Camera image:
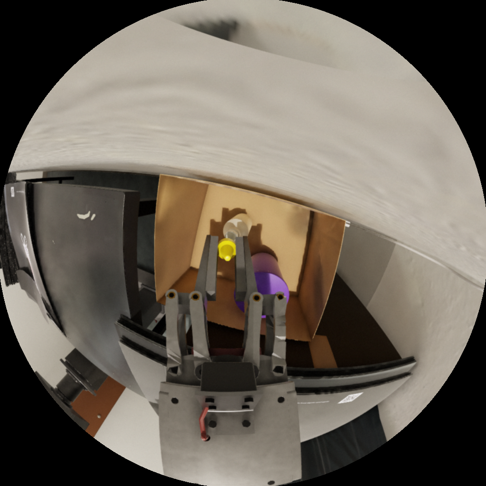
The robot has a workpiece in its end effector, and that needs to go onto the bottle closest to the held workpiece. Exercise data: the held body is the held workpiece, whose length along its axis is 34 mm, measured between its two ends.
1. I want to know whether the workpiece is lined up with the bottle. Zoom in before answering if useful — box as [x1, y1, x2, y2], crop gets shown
[170, 190, 270, 290]
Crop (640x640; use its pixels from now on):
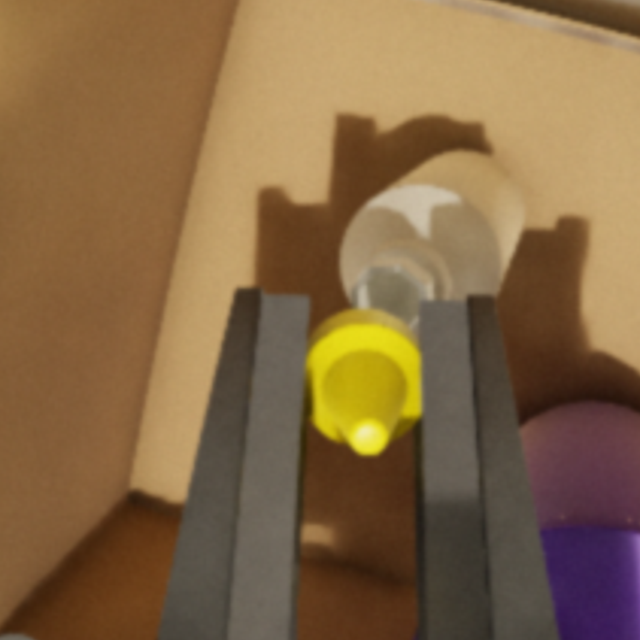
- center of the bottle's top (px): (389, 304)
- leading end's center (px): (362, 366)
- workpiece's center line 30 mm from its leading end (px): (367, 428)
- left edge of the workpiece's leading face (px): (301, 368)
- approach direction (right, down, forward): [0.12, -0.26, 0.96]
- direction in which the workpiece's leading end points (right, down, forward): [-0.11, -0.26, 0.96]
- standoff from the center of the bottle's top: 26.5 mm
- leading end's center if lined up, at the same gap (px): (359, 342)
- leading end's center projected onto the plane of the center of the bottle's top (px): (392, 326)

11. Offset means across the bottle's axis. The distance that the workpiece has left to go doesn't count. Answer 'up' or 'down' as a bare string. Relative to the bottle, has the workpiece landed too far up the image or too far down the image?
down

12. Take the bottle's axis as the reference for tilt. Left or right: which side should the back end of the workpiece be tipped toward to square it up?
Left

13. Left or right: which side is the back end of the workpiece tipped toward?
Right
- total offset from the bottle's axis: 4.2 mm
